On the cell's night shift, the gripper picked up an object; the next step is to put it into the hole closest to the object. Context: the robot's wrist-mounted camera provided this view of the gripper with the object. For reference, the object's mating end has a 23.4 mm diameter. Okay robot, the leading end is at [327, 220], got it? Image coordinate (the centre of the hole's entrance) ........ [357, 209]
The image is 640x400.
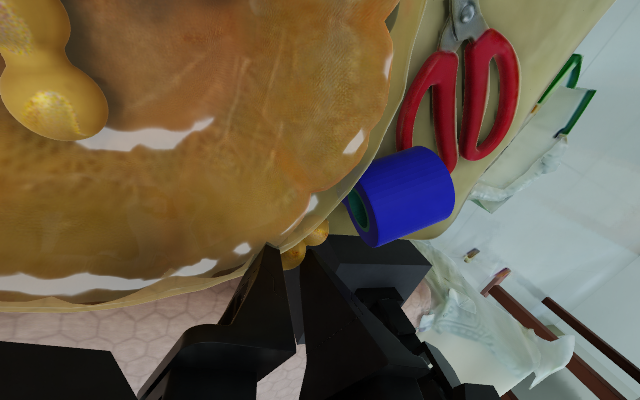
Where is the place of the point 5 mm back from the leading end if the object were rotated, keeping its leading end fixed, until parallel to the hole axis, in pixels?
[320, 223]

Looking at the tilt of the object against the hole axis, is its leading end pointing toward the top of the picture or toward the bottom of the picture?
Up

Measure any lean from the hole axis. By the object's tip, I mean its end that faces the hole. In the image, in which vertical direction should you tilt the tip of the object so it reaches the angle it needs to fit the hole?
Down

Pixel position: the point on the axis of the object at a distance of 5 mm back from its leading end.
[320, 225]

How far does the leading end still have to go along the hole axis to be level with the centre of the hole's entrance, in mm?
21.3 mm

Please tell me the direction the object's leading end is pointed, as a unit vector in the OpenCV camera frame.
[0.84, -0.52, 0.11]

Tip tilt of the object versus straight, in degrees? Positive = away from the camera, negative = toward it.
-3.9°

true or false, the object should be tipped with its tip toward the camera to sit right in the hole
false

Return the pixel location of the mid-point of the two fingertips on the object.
[290, 246]

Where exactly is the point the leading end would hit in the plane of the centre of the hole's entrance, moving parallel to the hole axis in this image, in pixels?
[359, 208]

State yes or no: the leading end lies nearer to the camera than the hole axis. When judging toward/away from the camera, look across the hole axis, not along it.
Yes

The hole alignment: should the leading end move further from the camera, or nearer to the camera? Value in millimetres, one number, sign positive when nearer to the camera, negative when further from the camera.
-3.3

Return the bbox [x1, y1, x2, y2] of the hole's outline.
[349, 190, 367, 227]

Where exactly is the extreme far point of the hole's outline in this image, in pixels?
[352, 210]

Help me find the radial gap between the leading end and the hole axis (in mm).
3.3

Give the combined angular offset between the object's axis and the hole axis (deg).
12.5
